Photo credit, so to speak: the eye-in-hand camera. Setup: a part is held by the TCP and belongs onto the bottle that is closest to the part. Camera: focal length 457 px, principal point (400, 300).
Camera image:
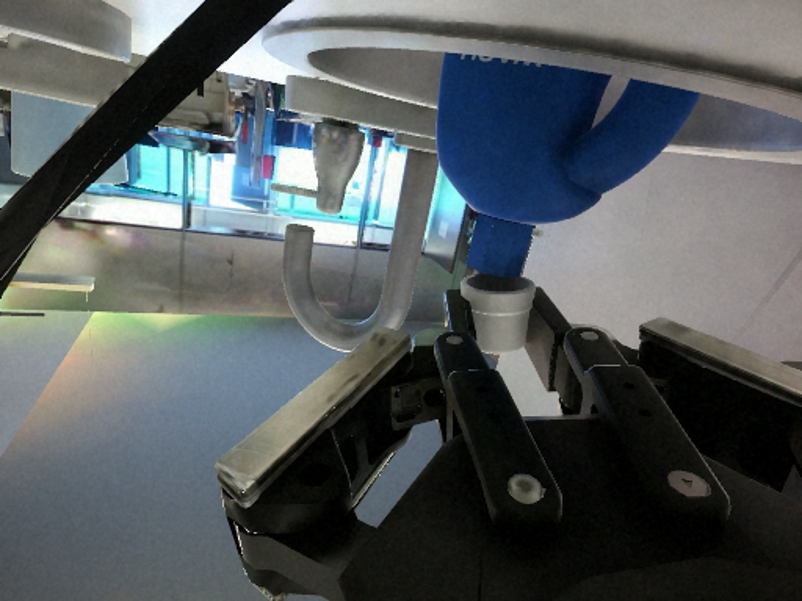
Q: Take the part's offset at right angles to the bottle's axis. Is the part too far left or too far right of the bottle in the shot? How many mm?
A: Right, 3.0 mm

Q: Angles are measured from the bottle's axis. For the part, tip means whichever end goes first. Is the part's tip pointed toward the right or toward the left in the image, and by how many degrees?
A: Toward the left, 11°

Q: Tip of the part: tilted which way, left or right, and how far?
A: 11° to the left

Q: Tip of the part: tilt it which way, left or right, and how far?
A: 11° to the right
